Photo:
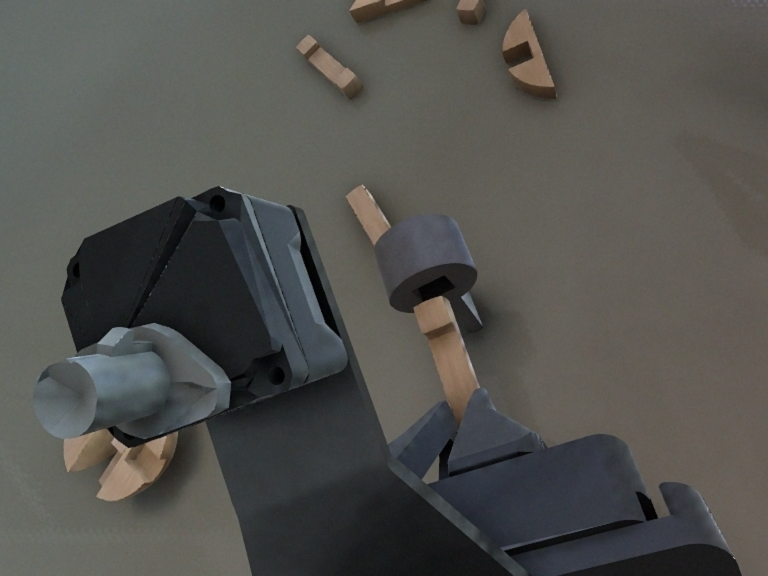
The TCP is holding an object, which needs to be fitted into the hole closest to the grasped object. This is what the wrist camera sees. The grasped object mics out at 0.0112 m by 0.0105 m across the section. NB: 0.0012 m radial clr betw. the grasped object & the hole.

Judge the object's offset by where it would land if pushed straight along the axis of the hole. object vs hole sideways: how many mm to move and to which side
3 mm, right

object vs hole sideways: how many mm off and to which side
3 mm, left

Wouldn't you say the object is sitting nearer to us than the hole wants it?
Yes

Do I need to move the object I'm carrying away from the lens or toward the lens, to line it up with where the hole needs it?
I need to move it away from the lens.

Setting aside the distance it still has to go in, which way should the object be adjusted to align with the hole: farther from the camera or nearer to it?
Farther

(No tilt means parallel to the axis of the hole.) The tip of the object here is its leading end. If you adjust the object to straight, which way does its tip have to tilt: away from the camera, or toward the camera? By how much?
Away from the camera, 7 degrees

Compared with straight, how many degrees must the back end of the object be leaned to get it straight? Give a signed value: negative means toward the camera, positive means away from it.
-7°
